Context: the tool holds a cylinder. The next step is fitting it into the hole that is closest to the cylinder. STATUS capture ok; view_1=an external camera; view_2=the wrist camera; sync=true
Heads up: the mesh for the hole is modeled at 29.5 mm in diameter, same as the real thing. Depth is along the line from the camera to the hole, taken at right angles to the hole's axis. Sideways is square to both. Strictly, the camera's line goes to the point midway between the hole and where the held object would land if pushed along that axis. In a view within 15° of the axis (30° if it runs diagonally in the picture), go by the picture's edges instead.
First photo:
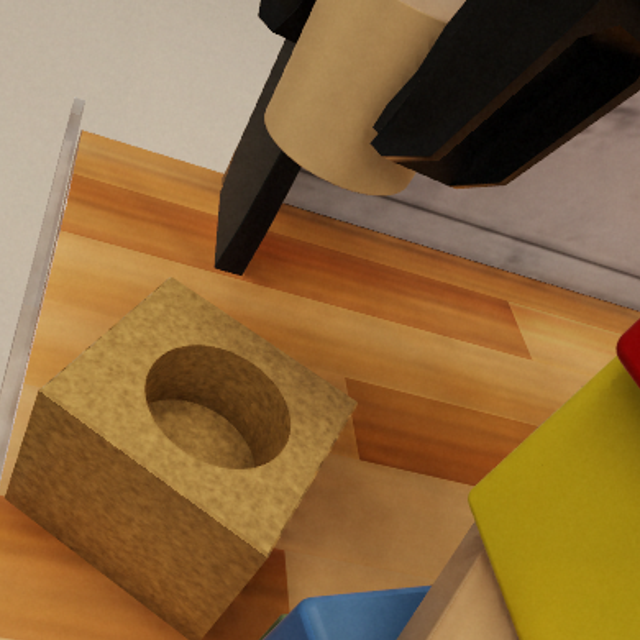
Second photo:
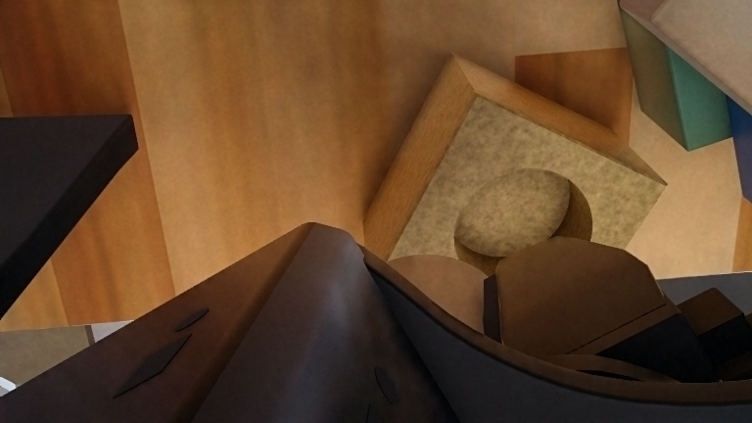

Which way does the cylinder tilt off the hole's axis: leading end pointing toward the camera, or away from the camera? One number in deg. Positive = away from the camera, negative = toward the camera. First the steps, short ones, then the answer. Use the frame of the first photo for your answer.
Leading end at (337, 146)
20 mm back along its center line: (394, 42)
If it were straight, that would be at (393, 42)
The difference has a component of 0.4 px away from the camera
At about 2.02 px/mm, that's 0.4 / 2.02 = 0.2 mm
Its back end leans asin(0.2 / 20) = 1° that way, so its leading end points toward the camera
Final answer: -1
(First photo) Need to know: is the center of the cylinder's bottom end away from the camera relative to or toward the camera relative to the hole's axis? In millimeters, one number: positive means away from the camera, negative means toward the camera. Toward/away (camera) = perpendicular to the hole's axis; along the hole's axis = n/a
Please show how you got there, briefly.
The first photo: leading end at (337, 146), hole at (219, 403)
The second photo: leading end at (421, 334), hole at (523, 233)
Let g be the gap along the axis, d the offset away from the first photo's camera, and s the offset to the right in the first photo
s ≈ -4.0 mm
In the first photo it looks 49.9 mm out along the axis: 0.7 g + 0.71 d + 0.01 s = 49.9
In the second photo it looks 7.2 mm out along the axis: 0.48 g - 0.63 d - 0.61 s = 7.2
Solving: g = 44.6 mm, d = 26.4 mm
Final answer: 26.4
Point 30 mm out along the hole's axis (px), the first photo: (283, 291)
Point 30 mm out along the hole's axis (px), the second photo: (560, 306)
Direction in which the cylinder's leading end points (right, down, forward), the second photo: [-0.04, -0.40, 0.92]
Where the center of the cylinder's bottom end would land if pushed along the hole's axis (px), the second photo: (399, 217)
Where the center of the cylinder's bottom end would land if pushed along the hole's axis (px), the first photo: (244, 317)
